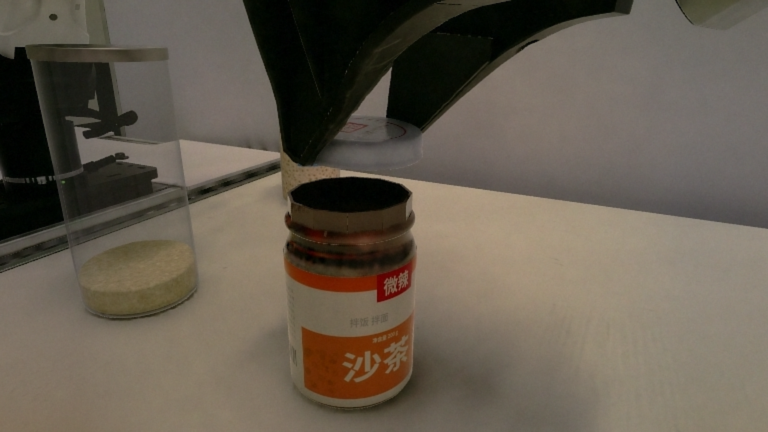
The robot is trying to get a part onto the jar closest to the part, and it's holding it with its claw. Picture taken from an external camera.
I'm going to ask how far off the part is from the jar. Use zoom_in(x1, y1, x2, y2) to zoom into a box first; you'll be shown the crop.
zoom_in(250, 100, 460, 310)
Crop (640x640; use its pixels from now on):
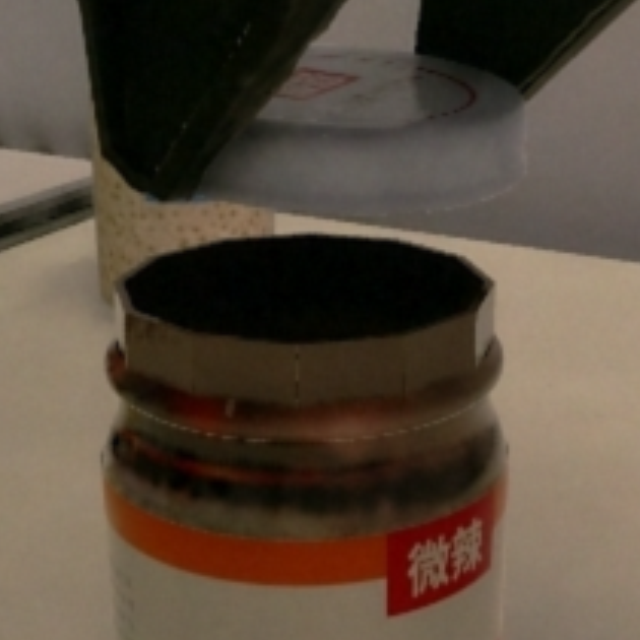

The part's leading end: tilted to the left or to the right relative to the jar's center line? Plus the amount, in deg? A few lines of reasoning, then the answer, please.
Leading end at (325, 154)
10 mm back along its center line: (328, 91)
If it were straight, that would be at (325, 90)
The difference has a component of 3.4 px to the right
At about 6.52 px/mm, that's 3.4 / 6.52 = 0.5 mm
Its top leans asin(0.5 / 10) = 3° that way, so its leading end points to the left
So: Left, 3°

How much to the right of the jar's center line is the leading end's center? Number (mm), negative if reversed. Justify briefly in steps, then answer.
Leading end at (325, 154), jar at (305, 281)
Gap along the axis ≈ 14.6 mm
Pushed straight on, it lands at (326, 244)
Its miss has a component of 21.5 px to the right
Scale that way ≈ 6.54 px/mm
Offset = 21.5 / 6.54 = 3.3 mm
So: 3.3

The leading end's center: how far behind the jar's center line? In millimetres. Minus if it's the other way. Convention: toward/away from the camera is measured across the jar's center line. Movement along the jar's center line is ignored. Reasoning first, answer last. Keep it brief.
Leading end at (325, 154), jar at (305, 281)
Gap along the axis ≈ 14.6 mm
Pushed straight on, it lands at (326, 244)
Its miss has a component of 36.3 px away from the viewer
Scale that way ≈ 1.85 px/mm
Offset = 36.3 / 1.85 = 19.6 mm
So: 19.6

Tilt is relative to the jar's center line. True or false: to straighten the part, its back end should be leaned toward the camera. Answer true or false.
false

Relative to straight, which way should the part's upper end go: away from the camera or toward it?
Its upper end should go away from the camera.
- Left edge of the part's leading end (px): (122, 144)
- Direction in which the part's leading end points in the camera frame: [-0.07, 0.92, 0.38]
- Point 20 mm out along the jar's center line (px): (303, 146)
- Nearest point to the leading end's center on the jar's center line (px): (303, 184)
